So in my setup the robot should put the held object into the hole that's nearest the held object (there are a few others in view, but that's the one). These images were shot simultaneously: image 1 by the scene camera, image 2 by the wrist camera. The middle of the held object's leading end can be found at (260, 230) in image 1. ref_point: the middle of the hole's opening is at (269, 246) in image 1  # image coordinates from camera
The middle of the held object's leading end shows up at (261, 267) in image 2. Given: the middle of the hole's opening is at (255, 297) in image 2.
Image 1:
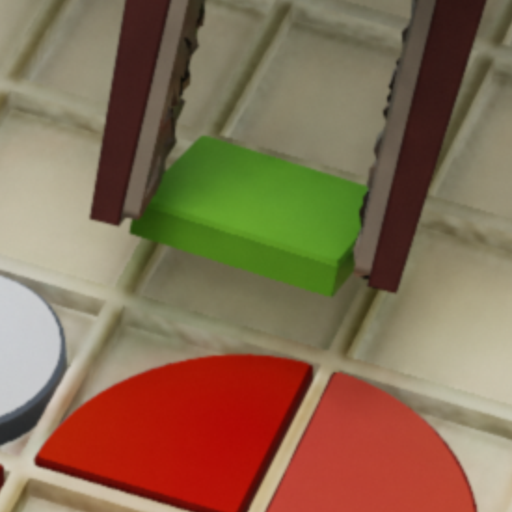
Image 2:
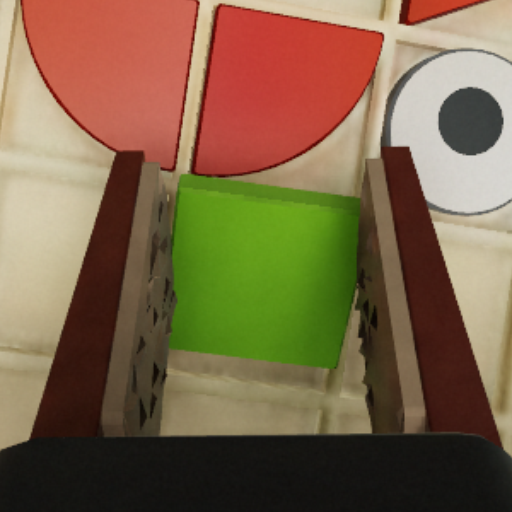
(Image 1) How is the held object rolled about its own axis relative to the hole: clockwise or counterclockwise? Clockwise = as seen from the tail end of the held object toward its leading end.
counterclockwise
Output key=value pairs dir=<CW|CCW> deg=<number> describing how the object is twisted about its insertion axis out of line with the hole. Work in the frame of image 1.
dir=CCW deg=2
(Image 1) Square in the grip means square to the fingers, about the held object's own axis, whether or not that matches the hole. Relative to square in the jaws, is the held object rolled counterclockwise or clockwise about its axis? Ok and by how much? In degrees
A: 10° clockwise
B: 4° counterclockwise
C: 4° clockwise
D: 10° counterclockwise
A
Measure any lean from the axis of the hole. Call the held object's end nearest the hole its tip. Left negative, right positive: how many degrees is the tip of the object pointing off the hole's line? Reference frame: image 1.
-12°
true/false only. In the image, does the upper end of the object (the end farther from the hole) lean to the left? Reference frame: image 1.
false
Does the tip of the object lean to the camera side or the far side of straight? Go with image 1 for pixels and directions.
It leans to the camera side, by 24°.
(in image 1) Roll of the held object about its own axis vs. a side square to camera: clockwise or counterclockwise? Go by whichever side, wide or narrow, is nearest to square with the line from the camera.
clockwise
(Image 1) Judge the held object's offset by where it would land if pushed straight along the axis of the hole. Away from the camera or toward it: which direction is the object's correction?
Away from the camera.
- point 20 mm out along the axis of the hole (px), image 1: (268, 134)
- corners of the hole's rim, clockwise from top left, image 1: (212, 147), (405, 201), (328, 351), (129, 293)
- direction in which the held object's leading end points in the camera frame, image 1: [-0.22, 0.89, 0.40]
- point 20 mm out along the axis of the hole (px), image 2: (274, 319)
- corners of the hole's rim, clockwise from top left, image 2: (184, 196), (353, 222), (325, 395), (155, 373)
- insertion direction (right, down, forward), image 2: [-0.12, -0.03, 0.99]
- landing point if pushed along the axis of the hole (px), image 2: (254, 261)
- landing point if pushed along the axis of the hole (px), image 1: (261, 279)
